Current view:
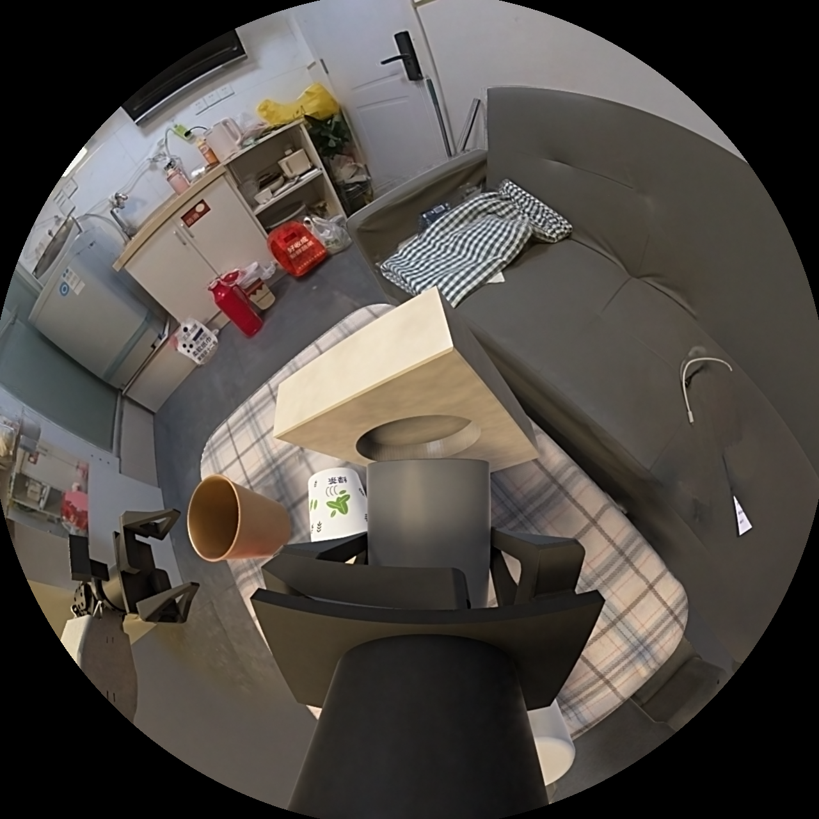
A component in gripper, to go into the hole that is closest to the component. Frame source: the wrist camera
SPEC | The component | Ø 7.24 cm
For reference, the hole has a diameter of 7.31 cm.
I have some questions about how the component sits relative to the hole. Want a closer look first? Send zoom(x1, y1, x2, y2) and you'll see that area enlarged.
zoom(320, 370, 540, 590)
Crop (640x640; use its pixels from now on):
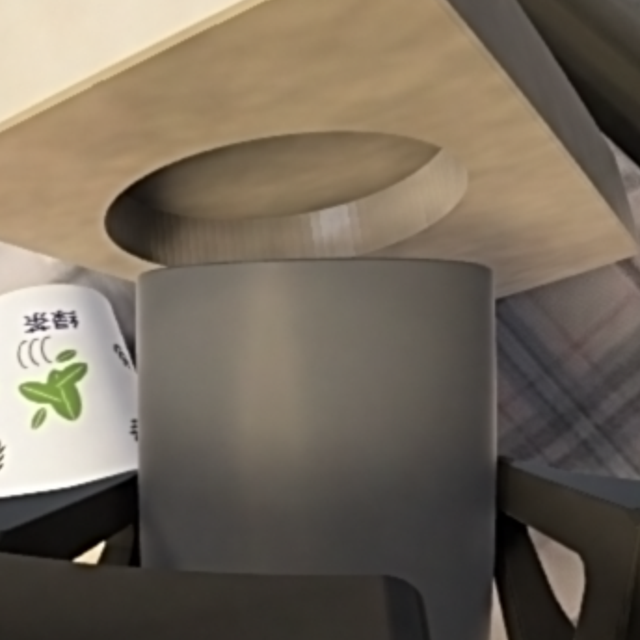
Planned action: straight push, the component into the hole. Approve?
Not yet. Swing the component's back end 7.1 degrees right and 10.8 degrees toward the camera, pivoting on its leading end. Move the component 3.6 mm left and 8.0 mm toward the camera. Then slide it straight in.
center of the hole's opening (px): [288, 215]
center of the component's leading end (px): [315, 278]
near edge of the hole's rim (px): [274, 136]
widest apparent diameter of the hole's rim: 365 px
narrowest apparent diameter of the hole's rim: 133 px
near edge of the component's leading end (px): [309, 257]
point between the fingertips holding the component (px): [317, 494]
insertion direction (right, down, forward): [-0.11, -0.88, 0.47]
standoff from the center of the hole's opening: 11.5 mm
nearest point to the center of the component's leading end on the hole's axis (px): [295, 269]
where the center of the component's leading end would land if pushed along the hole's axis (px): [307, 226]
